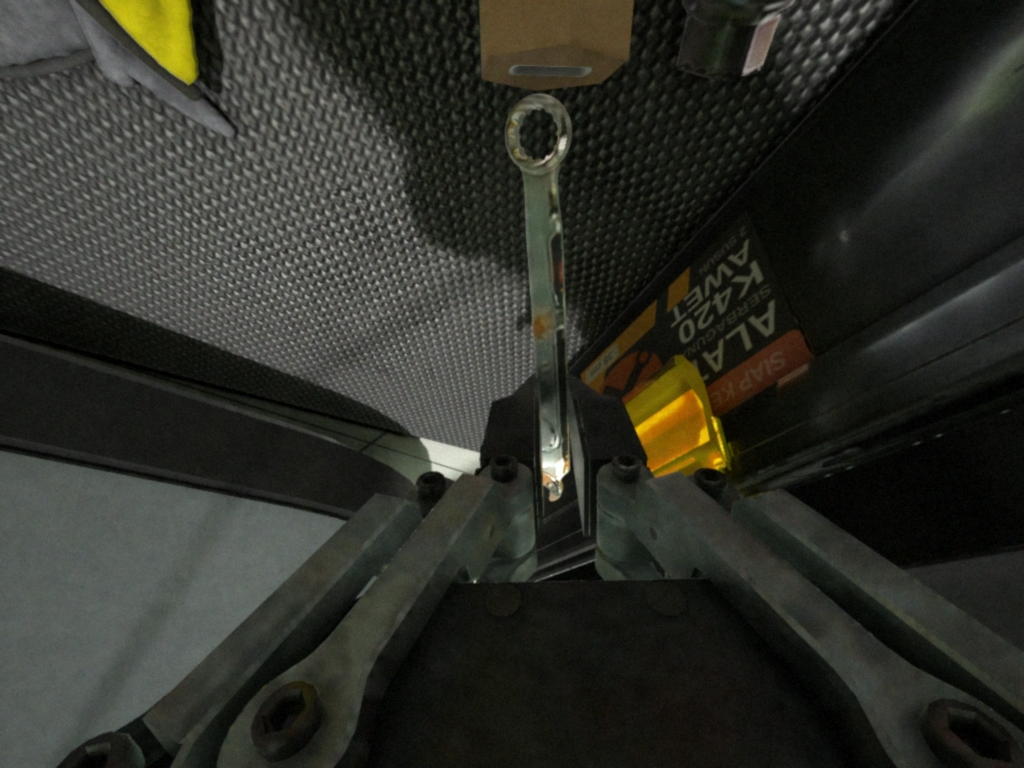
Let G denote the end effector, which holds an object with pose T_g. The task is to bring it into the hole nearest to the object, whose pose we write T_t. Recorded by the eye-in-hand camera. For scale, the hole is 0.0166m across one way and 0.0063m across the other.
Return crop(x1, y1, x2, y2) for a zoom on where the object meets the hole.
crop(370, 30, 680, 340)
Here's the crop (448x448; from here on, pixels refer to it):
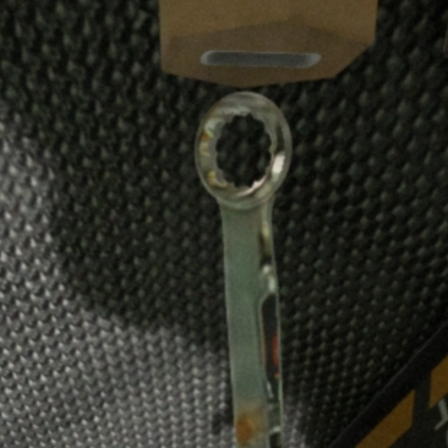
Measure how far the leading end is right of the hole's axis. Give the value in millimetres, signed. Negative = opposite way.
-2.9
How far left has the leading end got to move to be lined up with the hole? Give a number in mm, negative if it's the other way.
-2.9
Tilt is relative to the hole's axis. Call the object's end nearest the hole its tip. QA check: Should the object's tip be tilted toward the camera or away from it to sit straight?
The tip should be tilted 7° away from the camera.
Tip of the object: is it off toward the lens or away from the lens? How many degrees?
Toward the lens, 7°
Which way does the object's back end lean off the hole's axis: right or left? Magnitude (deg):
3° right
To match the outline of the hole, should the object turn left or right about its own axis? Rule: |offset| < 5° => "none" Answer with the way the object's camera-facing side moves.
Right
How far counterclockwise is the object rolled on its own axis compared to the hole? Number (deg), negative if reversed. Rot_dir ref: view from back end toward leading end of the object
29
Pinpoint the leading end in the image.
(240, 92)
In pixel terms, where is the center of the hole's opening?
(260, 59)
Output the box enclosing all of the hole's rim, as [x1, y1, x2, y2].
[206, 51, 315, 66]
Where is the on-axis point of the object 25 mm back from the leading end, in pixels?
(246, 263)
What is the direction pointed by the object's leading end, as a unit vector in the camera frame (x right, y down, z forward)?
[-0.07, -0.86, -0.51]
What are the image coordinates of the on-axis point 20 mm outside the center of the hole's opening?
(256, 206)
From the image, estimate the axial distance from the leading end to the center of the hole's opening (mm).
4.1
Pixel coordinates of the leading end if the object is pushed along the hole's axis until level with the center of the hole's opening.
(241, 60)
